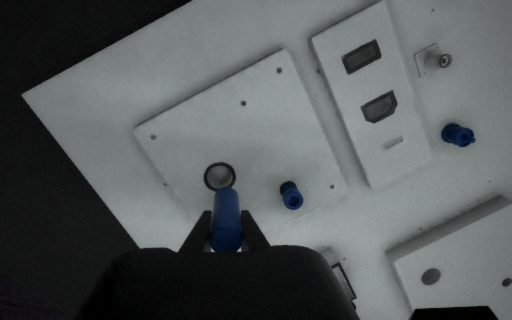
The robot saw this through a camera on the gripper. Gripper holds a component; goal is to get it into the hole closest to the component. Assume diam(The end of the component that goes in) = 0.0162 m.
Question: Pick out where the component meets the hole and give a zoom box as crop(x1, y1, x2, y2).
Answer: crop(180, 160, 290, 270)
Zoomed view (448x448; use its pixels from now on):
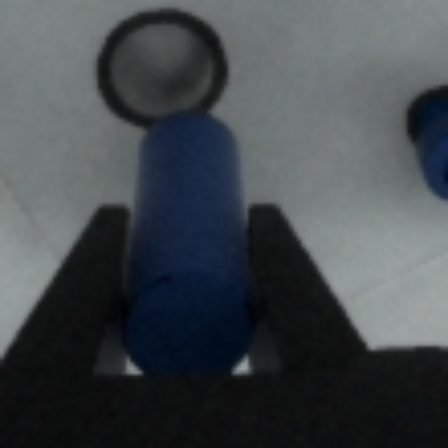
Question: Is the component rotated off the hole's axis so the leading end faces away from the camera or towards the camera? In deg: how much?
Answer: Away, 1°
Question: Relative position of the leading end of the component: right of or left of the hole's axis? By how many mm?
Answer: Right, 4 mm
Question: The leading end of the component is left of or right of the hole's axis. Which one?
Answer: Right
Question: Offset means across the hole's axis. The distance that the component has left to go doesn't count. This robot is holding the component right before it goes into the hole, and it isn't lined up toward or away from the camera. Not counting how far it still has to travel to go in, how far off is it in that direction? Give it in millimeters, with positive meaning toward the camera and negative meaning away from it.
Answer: -9 mm
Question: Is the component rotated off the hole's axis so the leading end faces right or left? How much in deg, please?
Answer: Right, 1°
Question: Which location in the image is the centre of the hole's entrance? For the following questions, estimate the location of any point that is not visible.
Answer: [162, 71]
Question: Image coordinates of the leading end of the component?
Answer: [189, 156]
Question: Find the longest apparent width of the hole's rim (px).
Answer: 103 px
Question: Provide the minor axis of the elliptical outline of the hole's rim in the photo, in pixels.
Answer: 95 px
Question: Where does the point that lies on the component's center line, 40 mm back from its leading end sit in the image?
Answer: [188, 287]
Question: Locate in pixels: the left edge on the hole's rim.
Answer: [110, 73]
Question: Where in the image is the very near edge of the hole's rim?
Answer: [160, 23]
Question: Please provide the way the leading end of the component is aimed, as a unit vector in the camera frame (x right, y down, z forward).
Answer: [-0.09, -0.30, 0.95]
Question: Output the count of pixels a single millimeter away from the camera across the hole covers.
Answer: 5.6
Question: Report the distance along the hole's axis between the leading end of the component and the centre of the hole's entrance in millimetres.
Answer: 15 mm
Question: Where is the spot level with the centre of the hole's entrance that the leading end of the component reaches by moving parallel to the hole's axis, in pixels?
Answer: [187, 118]
